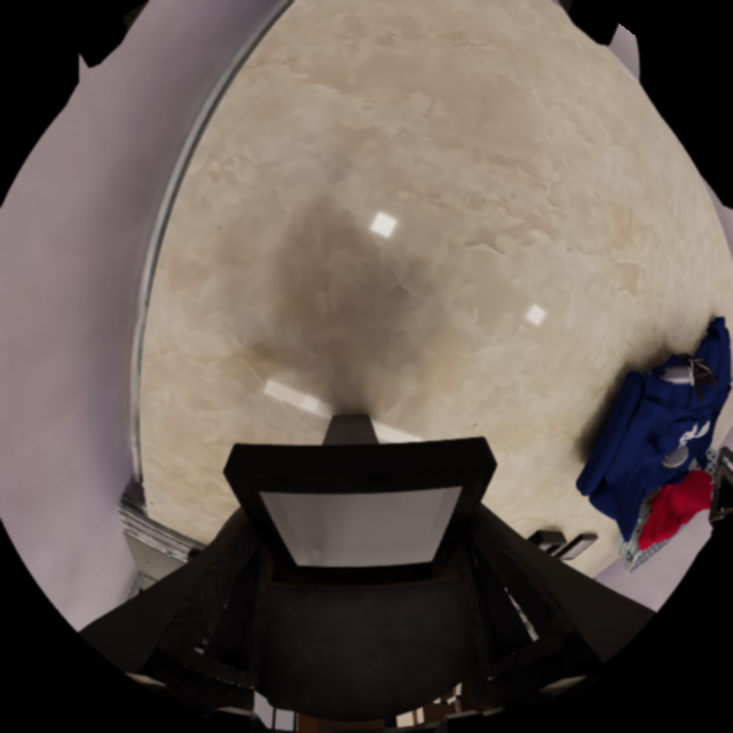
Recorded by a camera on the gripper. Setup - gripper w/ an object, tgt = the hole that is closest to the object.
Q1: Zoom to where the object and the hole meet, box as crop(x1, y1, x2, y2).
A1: crop(170, 330, 560, 720)
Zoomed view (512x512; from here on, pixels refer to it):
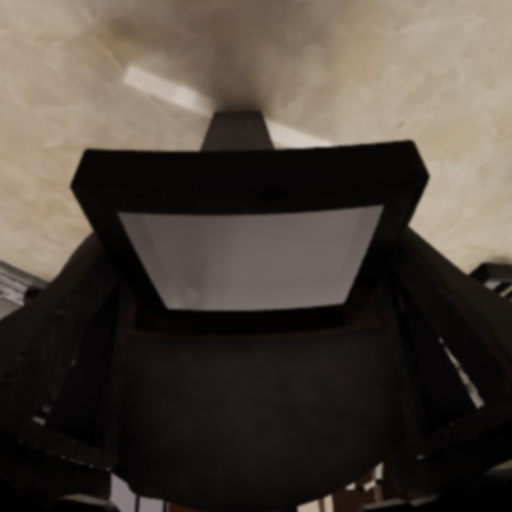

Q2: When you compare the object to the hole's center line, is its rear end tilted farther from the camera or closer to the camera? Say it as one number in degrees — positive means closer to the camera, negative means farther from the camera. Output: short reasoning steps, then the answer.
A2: Leading end at (255, 304)
50 mm back along its center line: (251, 225)
If it were straight, that would be at (250, 211)
The difference has a component of 13.9 px closer to the camera
At about 3.31 px/mm, that's 13.9 / 3.31 = 4.2 mm
Its rear end leans asin(4.2 / 50) = 5° that way, so its leading end points farther from the camera
Answer: 5

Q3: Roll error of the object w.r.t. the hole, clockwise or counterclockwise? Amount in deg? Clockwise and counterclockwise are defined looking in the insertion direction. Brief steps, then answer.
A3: Across its leading end, its midline runs from (150, 301) to (361, 295)
Matched to the hole, that would run from (149, 302) to (361, 295)
So it's rolled about 0°
Answer: 0 deg

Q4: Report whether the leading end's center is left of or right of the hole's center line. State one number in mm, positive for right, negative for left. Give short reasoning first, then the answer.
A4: Leading end at (255, 304), hole at (236, 313)
Gap along the axis ≈ 3.1 mm
Pushed straight in, it lands at (255, 308)
Its miss has a component of 20.3 px right
Scale that way ≈ 3.05 px/mm
Offset = 20.3 / 3.05 = 6.7 mm
Answer: 6.7
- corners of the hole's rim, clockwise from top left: (129, 289), (345, 285), (353, 325), (121, 328)
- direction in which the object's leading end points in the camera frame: [0.01, 0.86, 0.51]
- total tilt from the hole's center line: 5 deg
